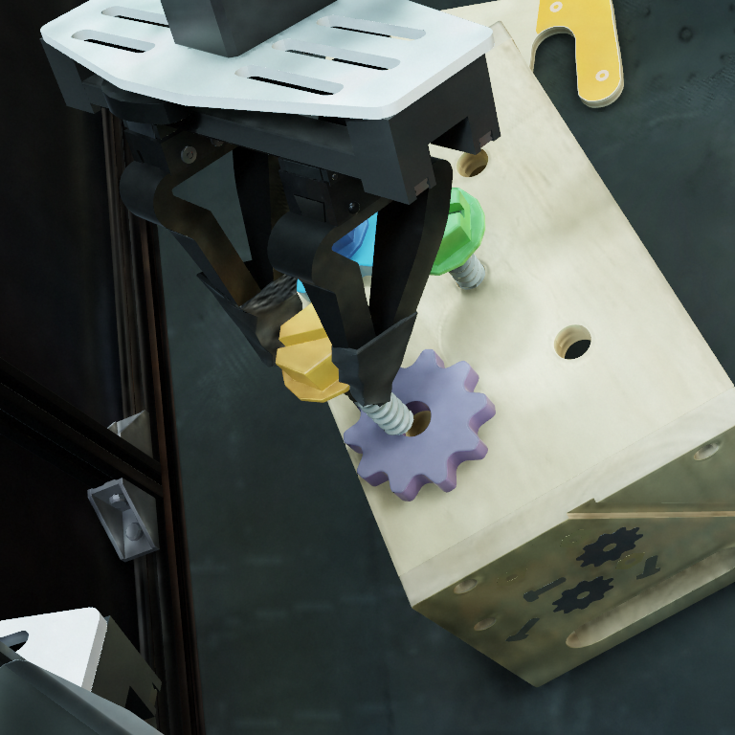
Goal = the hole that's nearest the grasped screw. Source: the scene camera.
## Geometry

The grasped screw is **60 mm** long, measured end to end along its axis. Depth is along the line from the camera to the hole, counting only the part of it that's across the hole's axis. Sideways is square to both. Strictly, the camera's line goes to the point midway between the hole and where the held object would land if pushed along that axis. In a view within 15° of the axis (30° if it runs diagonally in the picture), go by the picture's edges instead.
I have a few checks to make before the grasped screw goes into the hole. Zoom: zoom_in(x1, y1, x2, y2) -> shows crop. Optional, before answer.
zoom_in(340, 360, 440, 460)
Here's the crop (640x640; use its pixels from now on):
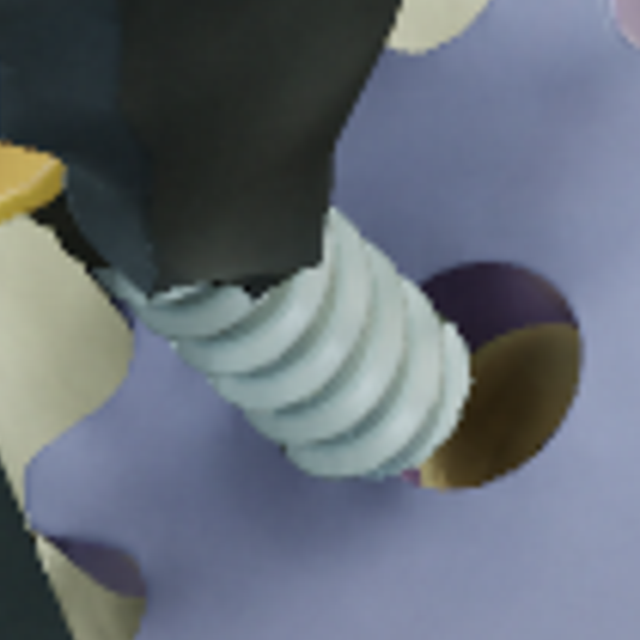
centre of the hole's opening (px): (467, 374)
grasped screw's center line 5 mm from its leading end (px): (339, 352)
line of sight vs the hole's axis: 34.1°
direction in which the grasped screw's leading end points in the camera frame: [0.49, 0.49, 0.72]
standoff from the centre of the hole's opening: 2.0 mm
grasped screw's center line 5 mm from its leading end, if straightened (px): (345, 358)
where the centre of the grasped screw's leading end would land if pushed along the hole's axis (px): (399, 409)
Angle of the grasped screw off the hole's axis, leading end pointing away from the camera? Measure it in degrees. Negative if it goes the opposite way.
-6.8
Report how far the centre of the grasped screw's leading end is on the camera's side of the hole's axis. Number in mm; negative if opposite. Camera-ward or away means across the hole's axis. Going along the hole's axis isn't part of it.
-1.7
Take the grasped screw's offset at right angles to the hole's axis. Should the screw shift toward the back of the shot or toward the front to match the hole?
Toward the front
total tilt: 6.8°
